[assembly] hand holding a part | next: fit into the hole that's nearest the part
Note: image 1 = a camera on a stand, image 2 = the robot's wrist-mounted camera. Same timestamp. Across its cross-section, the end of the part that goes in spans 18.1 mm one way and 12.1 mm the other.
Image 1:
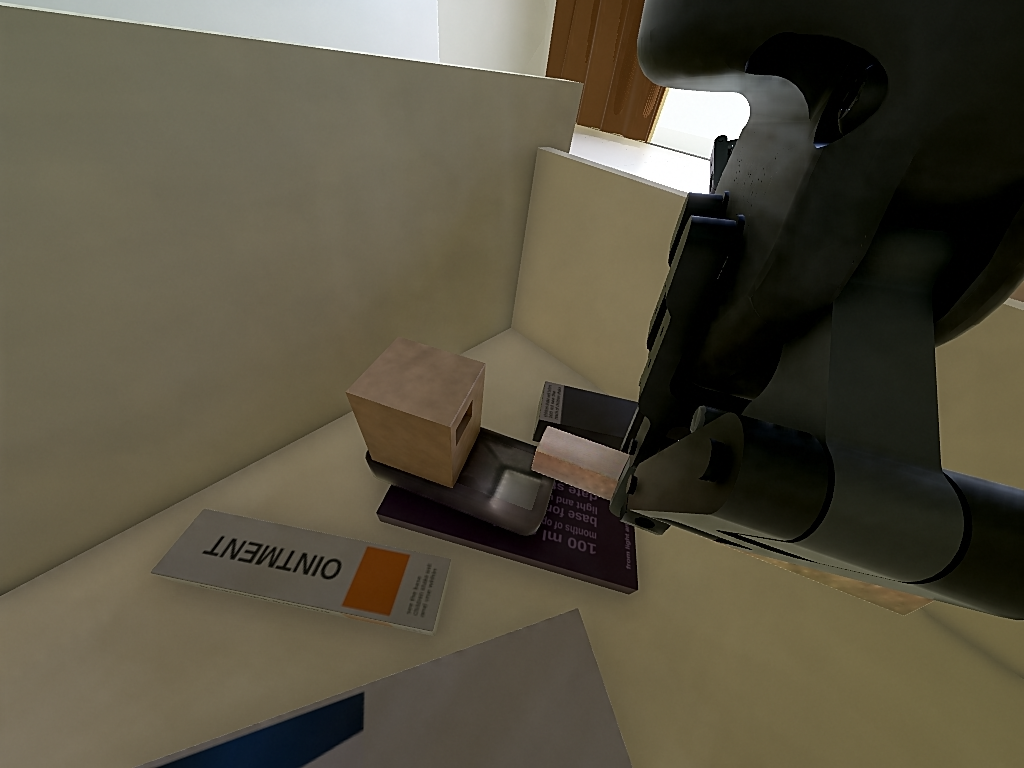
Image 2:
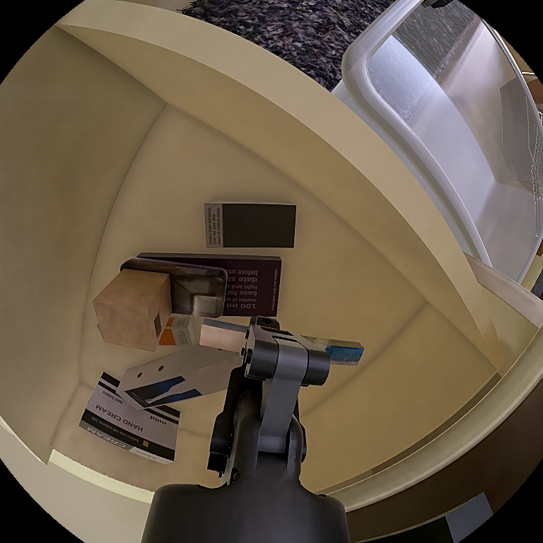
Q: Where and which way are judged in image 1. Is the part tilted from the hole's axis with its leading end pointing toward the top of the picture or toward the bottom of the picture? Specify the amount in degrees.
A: 2.4° up
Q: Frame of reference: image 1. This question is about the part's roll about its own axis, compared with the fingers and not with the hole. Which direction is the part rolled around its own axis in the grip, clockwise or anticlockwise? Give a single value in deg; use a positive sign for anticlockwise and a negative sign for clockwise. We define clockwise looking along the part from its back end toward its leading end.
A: -9.6
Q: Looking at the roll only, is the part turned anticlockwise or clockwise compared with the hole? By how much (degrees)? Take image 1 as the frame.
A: 12.4° clockwise
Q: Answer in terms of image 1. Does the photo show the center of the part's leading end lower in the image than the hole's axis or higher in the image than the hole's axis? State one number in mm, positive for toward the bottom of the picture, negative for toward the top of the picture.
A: 0
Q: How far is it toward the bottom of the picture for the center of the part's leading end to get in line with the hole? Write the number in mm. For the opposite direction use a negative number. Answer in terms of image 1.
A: 0
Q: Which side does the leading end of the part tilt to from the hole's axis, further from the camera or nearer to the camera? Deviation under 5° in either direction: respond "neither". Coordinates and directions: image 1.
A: Further
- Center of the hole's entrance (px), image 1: x=464, y=422
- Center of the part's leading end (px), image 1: x=539, y=446
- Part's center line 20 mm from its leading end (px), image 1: x=583, y=463
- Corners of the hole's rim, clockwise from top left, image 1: x=472, y=399, x=471, y=415, x=455, y=446, x=455, y=430
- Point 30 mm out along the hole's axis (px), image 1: x=527, y=443
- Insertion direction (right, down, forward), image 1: [-0.95, -0.30, 0.12]
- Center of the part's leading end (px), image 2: x=201, y=331
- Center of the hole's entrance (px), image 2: x=157, y=325
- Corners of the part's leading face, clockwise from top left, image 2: x=204, y=317, x=201, y=337, x=199, y=344, x=201, y=324
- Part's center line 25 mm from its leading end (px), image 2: x=233, y=337
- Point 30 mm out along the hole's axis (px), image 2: x=194, y=330
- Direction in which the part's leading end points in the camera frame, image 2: [-0.97, -0.21, -0.14]
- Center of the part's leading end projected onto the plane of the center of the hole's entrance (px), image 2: x=157, y=325
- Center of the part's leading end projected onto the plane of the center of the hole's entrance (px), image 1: x=464, y=422
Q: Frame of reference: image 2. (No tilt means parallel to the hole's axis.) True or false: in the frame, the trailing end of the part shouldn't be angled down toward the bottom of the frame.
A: True
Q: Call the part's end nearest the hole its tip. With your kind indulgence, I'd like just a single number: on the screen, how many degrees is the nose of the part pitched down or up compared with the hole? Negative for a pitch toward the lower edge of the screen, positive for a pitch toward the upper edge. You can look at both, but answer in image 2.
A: +6.7°
